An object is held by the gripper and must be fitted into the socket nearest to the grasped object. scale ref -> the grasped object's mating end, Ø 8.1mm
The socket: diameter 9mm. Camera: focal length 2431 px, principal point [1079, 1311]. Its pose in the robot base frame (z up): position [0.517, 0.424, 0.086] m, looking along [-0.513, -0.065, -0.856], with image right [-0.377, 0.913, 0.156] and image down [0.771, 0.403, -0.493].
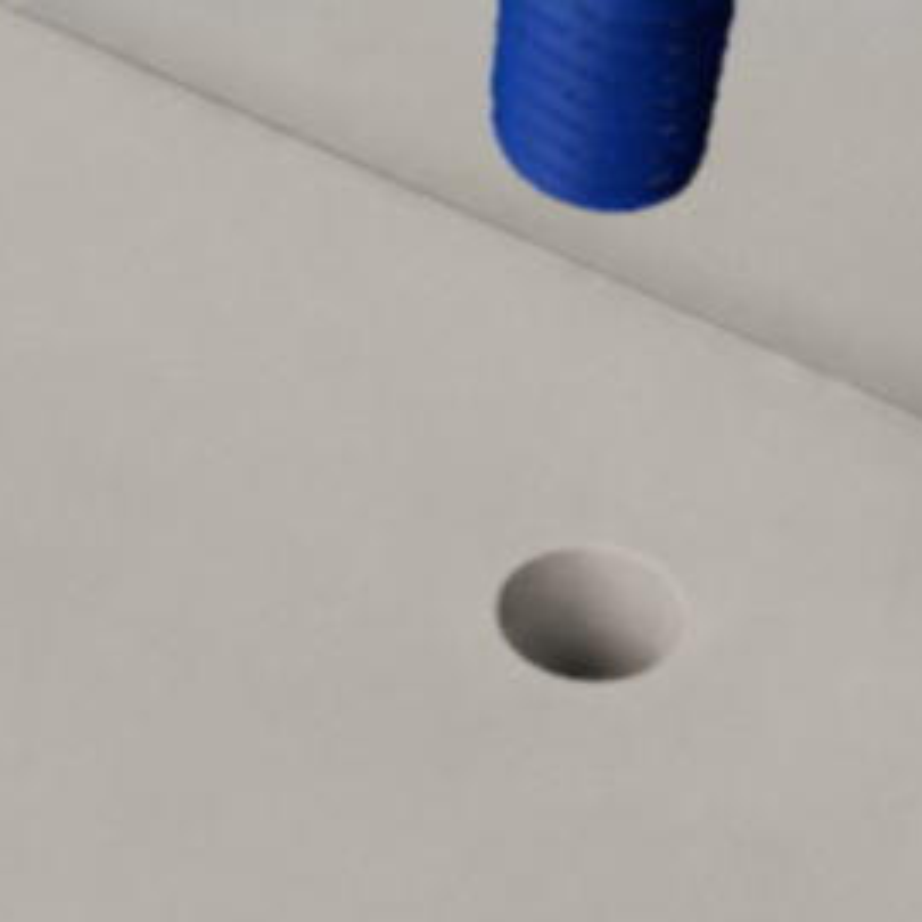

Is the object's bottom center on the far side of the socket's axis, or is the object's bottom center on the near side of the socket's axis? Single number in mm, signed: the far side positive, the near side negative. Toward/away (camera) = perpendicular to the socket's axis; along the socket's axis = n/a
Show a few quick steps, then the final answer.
Bottom at [598, 126], socket at [591, 611]
Gap along the axis ≈ 30.7 mm
Pushed straight in, it lands at [606, 700]
Its miss has a component of 88.6 px to the near side
Scale that way ≈ 14.99 px/mm
Offset = 88.6 / 14.99 = 5.9 mm
Answer: -5.9
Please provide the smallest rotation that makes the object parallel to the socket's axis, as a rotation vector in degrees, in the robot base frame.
[12, -7, 0]
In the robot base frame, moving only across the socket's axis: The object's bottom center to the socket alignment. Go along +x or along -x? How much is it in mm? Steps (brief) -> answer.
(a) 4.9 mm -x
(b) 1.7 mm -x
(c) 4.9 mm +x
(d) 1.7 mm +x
Move right ≈ -0.6 mm, along [-0.48, 0.88, 0.00]
Move to the far side ≈ 5.9 mm, along [-0.88, -0.48, 0.00]
x: -0.6 × -0.48 + 5.9 × -0.88 = -4.9 mm
Answer: a
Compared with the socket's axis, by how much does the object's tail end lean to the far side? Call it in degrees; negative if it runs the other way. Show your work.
If it were straight, the object would be seen about 55° from end-on
It's seen about 44° from end-on
Its tail end leans 55 - 44 = 11° to the near side, so its bottom points to the far side
Answer: -11
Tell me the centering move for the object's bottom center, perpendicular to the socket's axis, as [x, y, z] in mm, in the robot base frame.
[-4.9, -3.4, 0.0]
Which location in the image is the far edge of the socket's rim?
[590, 546]
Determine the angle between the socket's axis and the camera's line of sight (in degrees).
45
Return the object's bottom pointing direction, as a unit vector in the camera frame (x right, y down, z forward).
[-0.29, 0.30, 0.91]
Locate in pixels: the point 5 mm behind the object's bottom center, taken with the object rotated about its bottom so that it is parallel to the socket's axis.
[596, 1]
